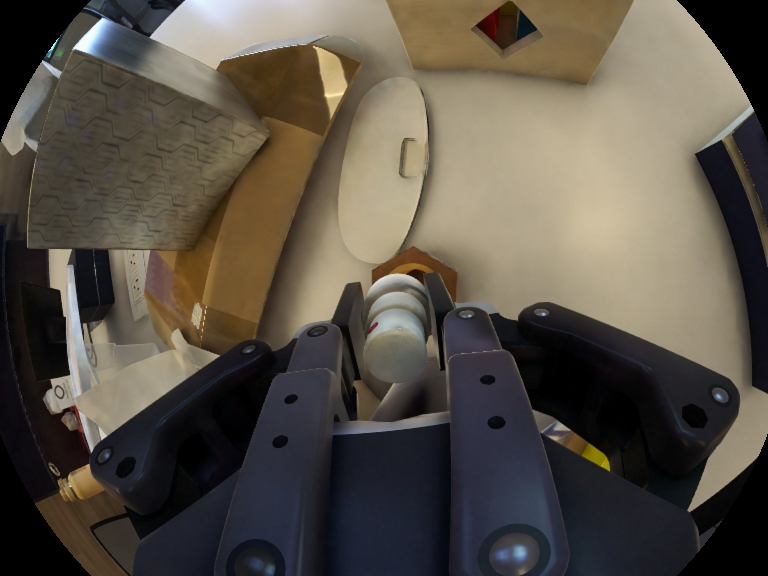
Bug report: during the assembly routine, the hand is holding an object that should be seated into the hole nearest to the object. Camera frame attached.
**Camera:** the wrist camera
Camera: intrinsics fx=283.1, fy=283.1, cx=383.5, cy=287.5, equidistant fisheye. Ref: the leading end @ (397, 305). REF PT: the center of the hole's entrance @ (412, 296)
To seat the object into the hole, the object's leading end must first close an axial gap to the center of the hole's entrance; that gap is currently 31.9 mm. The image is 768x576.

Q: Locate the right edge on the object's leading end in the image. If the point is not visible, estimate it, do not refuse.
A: (430, 303)
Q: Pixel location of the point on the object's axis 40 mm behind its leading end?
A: (397, 348)
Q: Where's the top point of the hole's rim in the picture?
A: (412, 268)
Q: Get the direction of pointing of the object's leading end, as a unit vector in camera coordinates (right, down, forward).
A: [0.05, -0.26, 0.97]
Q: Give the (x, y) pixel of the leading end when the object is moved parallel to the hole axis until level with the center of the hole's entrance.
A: (412, 297)
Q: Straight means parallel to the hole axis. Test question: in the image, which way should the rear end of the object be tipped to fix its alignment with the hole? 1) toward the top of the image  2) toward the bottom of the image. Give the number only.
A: 1
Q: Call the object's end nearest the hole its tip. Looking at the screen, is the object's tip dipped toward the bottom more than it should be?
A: No
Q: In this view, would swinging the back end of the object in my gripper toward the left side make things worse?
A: No
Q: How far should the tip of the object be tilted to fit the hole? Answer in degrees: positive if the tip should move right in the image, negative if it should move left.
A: +14°
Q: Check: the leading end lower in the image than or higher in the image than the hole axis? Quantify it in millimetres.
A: lower, 0.5 mm
